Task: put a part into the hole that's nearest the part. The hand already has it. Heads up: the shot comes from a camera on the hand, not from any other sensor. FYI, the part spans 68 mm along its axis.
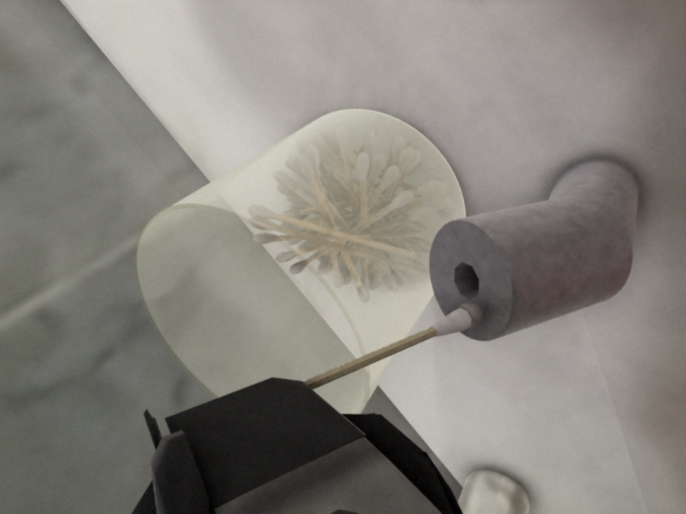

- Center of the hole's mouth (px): [466, 280]
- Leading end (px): [479, 311]
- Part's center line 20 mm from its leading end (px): [406, 342]
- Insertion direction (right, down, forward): [0.89, -0.20, 0.42]
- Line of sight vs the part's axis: 51 degrees

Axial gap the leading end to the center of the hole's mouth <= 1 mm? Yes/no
Yes
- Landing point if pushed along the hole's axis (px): [482, 310]

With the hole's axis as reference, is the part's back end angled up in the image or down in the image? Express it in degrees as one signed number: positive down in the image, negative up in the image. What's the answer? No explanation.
4

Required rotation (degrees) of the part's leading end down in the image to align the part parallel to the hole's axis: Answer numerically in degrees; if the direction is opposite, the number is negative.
4

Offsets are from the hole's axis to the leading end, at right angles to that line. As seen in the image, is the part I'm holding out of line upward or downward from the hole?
downward

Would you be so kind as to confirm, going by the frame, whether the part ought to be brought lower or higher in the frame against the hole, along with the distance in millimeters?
Higher, 7.2 mm

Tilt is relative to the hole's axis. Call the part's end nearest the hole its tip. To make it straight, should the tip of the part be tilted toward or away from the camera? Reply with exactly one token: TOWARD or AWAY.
TOWARD

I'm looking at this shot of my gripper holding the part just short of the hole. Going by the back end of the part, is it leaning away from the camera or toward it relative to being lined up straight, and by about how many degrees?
Toward the camera, 2°

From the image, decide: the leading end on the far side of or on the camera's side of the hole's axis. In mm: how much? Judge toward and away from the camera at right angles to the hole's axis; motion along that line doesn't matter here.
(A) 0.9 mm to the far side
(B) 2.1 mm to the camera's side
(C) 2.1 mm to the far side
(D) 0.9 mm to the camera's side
B

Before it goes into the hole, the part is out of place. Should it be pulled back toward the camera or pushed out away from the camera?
Pushed out
